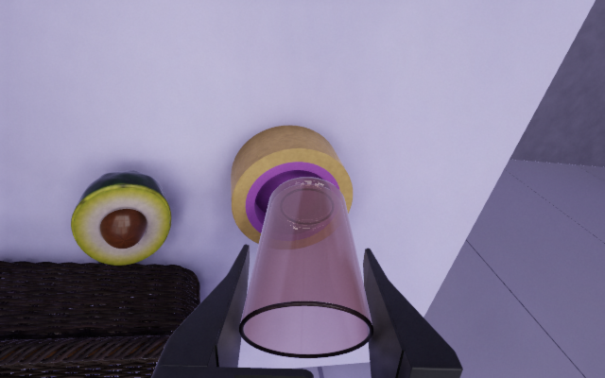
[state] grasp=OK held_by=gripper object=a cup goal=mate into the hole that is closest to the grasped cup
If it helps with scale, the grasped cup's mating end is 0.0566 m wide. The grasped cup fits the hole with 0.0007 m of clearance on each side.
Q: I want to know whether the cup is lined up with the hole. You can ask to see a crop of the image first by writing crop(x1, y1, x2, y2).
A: crop(150, 30, 470, 350)
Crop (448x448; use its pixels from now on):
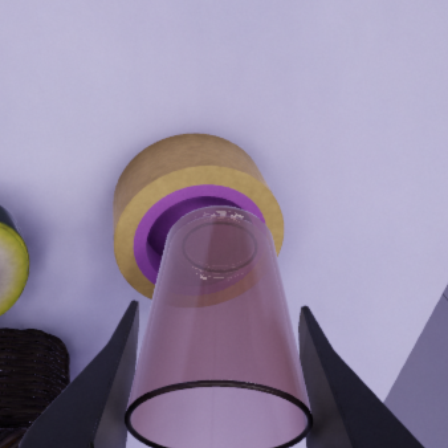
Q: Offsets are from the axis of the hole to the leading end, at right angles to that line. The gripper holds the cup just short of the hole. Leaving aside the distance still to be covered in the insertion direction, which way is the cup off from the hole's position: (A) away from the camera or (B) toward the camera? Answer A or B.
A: B
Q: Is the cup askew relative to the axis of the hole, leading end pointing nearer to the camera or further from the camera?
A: nearer
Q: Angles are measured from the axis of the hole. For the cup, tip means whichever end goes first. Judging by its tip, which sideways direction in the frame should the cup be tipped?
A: Left
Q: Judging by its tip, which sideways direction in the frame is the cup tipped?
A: Right
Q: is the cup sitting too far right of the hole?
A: yes
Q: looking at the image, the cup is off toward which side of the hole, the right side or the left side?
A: the right side
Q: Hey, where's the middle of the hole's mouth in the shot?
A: (201, 244)
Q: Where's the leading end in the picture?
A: (219, 239)
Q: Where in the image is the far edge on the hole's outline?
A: (214, 283)
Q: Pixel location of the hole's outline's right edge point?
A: (254, 228)
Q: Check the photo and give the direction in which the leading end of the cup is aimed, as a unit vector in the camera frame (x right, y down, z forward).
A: [0.02, -0.71, 0.70]
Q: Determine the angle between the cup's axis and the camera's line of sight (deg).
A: 47.4 deg
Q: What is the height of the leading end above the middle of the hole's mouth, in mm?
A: 7.3 mm
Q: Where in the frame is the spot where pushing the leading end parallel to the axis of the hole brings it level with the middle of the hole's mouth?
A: (217, 231)
